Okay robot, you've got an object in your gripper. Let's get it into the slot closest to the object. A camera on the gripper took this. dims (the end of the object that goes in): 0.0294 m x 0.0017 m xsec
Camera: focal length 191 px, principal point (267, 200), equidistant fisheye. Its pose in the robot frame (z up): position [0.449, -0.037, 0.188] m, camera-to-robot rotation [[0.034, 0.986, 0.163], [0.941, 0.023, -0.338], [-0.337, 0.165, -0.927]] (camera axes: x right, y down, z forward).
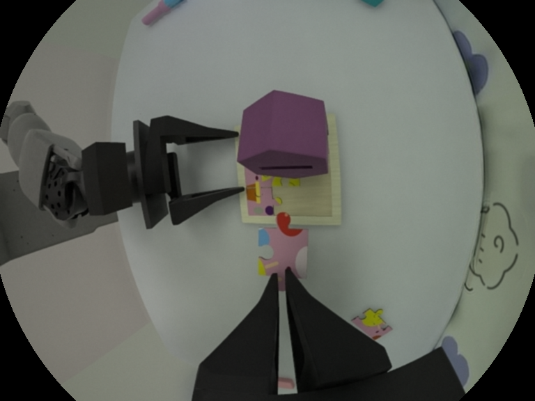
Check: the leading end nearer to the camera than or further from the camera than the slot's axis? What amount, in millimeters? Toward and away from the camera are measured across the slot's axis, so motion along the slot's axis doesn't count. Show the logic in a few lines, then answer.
Leading end at (283, 212), slot at (285, 167)
Gap along the axis ≈ 27.8 mm
Pushed straight in, it lands at (285, 166)
Its miss has a component of 1.5 px nearer to the camera
Scale that way ≈ 0.48 px/mm
Offset = 1.5 / 0.48 = 3.1 mm
Answer: Nearer, 3.1 mm

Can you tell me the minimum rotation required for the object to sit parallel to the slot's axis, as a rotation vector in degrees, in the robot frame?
[1, -4, -3]

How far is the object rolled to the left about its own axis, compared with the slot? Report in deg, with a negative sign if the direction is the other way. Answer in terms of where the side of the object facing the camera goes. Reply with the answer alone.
-5

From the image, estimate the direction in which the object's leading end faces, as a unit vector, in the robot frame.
[-0.97, -0.05, -0.22]

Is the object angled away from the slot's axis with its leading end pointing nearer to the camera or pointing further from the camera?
Nearer

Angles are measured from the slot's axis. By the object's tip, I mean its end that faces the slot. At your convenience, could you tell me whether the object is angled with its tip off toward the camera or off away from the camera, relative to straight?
Toward

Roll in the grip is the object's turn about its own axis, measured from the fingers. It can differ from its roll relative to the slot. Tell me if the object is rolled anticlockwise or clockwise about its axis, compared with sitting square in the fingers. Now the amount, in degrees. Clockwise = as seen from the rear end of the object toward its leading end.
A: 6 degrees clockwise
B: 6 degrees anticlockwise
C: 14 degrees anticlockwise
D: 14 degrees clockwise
C
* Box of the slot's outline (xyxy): [258, 165, 313, 169]
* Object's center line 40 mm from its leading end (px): (282, 277)
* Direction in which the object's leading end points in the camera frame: [0.00, -1.00, 0.07]
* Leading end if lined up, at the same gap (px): (282, 212)
